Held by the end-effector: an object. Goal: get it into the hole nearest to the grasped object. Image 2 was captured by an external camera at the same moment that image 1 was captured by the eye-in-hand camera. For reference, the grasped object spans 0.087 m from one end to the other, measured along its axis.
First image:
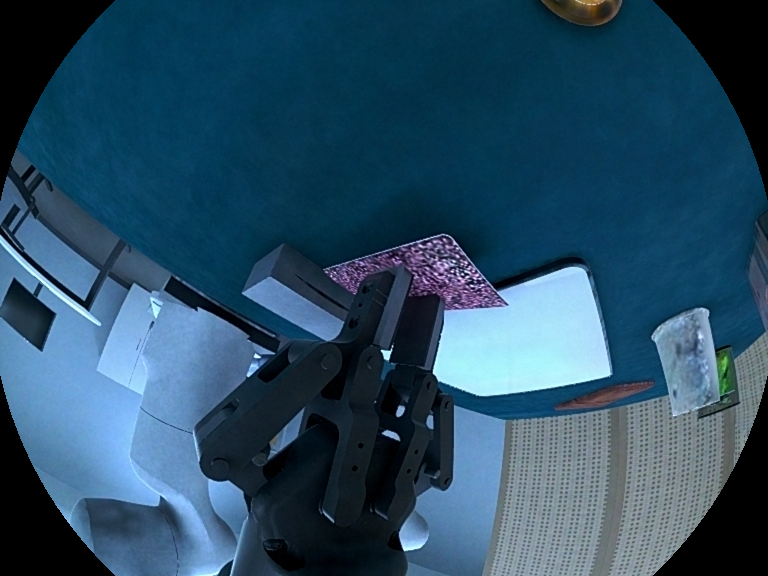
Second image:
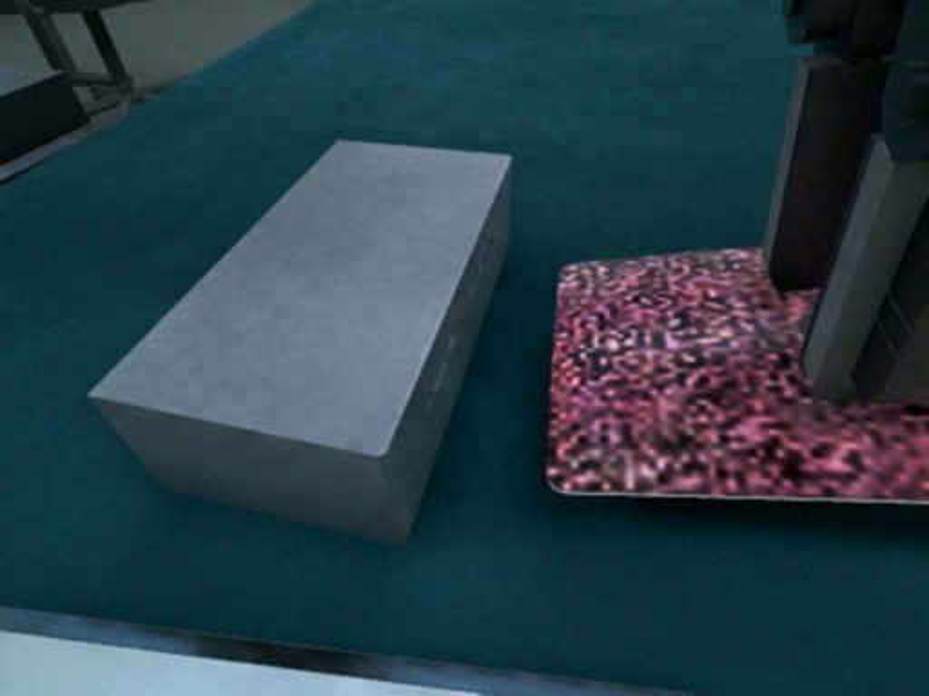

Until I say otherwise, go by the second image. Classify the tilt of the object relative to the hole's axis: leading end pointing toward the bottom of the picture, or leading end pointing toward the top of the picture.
down

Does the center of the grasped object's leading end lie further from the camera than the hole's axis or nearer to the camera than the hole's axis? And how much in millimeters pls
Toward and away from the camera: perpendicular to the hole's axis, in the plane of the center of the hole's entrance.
nearer, 3 mm

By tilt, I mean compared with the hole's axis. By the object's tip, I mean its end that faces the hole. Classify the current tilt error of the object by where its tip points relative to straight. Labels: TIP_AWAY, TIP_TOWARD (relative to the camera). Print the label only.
TIP_AWAY

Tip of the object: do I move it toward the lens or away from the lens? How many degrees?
Toward the lens, 4°

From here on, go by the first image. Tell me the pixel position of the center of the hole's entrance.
(329, 298)

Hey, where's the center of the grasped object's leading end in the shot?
(357, 294)

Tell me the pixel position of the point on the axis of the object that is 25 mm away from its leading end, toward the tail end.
(383, 291)

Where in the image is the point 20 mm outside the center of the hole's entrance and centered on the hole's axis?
(350, 292)

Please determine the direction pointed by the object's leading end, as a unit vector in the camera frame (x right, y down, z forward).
[-0.66, 0.10, 0.74]

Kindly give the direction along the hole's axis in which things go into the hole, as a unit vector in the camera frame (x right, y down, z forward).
[-0.76, 0.23, 0.60]

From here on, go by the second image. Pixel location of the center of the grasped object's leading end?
(554, 351)

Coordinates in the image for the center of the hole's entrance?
(468, 299)

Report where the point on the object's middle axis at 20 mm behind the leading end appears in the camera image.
(670, 346)

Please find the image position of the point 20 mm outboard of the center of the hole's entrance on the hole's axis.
(572, 314)

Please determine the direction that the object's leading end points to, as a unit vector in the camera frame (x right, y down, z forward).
[-0.96, 0.05, 0.27]

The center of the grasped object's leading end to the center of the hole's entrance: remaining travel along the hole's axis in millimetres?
18 mm

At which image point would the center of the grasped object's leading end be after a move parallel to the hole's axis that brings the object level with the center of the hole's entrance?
(459, 336)

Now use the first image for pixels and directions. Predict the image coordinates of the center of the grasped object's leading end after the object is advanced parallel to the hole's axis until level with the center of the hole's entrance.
(338, 300)

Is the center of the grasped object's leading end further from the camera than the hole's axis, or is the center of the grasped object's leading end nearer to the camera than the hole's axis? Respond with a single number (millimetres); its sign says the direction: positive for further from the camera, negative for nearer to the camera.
8

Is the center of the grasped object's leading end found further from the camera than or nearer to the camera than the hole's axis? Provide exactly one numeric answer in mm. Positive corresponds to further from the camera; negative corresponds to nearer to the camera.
8

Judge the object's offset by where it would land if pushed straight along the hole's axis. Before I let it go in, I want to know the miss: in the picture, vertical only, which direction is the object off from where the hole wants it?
Down

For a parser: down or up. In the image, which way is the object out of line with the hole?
down
